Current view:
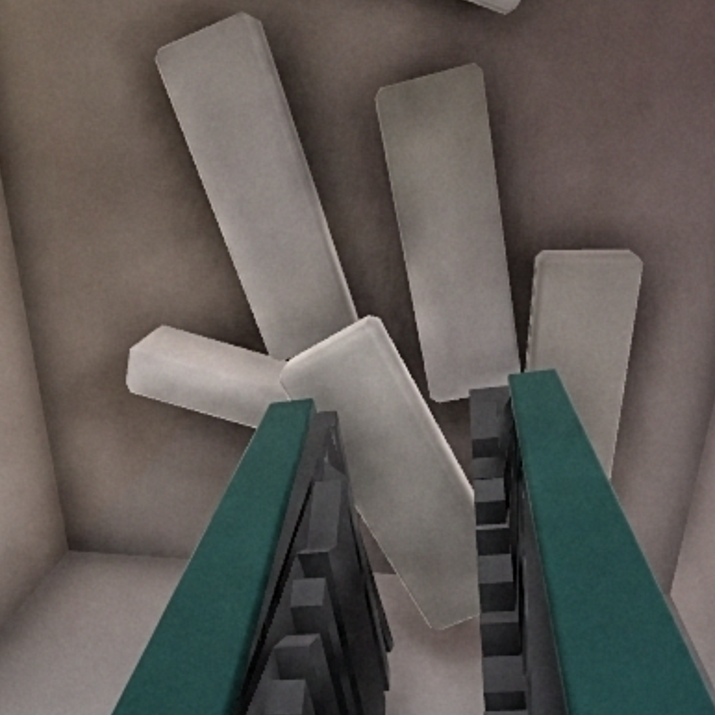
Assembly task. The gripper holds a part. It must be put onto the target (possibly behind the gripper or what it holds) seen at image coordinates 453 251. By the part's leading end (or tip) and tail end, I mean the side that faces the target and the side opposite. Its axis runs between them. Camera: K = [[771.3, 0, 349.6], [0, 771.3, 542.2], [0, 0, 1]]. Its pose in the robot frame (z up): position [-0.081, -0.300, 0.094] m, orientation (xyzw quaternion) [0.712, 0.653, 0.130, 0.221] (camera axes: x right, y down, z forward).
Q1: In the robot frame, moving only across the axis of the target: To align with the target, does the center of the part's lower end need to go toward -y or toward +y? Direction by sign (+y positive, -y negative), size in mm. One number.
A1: 6
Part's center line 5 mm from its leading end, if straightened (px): x=406, y=493
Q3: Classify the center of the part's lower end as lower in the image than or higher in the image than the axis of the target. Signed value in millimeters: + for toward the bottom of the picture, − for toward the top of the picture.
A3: 20
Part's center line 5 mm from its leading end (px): x=405, y=493
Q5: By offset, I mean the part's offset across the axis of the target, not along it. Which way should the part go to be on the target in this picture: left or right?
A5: right
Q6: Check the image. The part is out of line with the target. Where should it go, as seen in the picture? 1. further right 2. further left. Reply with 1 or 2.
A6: 1
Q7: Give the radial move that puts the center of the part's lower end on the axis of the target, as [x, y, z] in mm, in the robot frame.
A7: [-19.6, 5.8, 0.0]
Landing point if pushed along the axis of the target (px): x=412, y=431
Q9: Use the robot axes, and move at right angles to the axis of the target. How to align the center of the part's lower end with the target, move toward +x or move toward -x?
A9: -x
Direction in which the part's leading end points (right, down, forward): [0.12, -0.48, 0.87]
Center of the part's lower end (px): x=408, y=472
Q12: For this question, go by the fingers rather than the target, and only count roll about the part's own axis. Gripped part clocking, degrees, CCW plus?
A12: +21°
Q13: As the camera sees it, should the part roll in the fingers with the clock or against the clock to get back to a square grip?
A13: with the clock
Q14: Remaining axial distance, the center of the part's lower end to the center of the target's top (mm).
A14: Unclear from nearly end-on: about 9 to 20 mm. A side view would help.
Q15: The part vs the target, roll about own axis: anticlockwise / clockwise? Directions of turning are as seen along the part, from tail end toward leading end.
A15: Anticlockwise
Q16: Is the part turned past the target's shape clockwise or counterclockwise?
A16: counterclockwise
